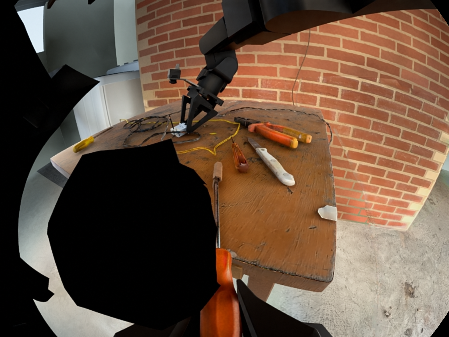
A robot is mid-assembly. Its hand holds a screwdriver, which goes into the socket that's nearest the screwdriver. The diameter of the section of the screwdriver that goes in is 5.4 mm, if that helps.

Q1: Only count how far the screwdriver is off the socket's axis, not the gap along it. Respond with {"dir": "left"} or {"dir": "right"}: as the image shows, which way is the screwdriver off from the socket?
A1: {"dir": "left"}

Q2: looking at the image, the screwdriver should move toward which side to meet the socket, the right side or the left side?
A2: the right side

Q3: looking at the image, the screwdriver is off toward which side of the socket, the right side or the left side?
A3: the left side

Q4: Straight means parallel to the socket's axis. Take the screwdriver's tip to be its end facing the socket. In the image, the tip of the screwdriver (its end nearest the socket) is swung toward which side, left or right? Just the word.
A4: left

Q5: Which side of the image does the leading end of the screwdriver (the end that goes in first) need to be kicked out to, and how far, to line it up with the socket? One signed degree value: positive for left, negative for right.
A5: -4°

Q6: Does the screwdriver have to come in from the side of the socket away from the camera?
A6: No

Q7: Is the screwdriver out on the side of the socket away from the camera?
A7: No

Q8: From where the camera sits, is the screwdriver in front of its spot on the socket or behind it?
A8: in front
